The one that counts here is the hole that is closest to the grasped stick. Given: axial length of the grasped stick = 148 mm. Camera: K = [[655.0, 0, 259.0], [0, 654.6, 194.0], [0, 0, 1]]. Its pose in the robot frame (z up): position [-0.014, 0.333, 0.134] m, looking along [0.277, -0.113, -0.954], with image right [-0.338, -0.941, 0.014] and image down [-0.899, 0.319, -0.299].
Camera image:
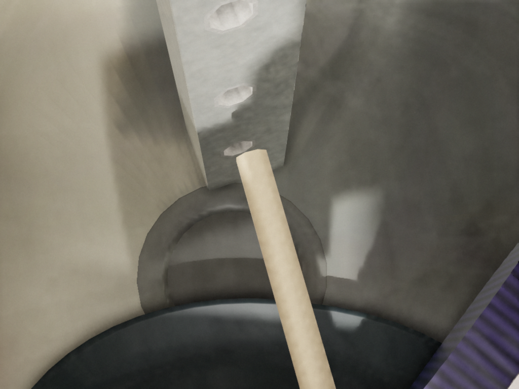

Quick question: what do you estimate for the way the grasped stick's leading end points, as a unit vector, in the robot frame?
[1.00, -0.07, 0.06]

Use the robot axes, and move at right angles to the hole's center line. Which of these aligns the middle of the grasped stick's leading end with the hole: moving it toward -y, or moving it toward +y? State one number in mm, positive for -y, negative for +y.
2.8

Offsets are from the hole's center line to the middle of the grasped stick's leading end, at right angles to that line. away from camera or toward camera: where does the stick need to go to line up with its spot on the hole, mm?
away from camera, 4.2 mm

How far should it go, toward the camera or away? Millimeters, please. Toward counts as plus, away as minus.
-4.2 mm

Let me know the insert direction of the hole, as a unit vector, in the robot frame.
[1.00, 0.00, 0.00]

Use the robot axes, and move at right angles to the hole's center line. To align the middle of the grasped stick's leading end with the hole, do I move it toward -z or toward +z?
-z

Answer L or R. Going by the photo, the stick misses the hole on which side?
L

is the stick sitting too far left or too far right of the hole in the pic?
too far left

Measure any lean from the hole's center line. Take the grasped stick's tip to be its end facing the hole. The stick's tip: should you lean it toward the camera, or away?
away

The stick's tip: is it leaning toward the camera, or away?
toward

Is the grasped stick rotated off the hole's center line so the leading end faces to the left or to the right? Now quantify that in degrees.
5 degrees right
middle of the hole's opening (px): (235, 96)
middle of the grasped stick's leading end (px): (251, 155)
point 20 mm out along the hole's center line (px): (254, 146)
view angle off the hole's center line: 65 degrees
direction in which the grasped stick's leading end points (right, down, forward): [-0.27, -0.94, 0.23]
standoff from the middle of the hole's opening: 23.9 mm
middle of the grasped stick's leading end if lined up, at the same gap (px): (258, 157)
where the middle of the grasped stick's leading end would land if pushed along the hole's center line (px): (227, 93)
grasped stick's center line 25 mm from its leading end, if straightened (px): (277, 224)
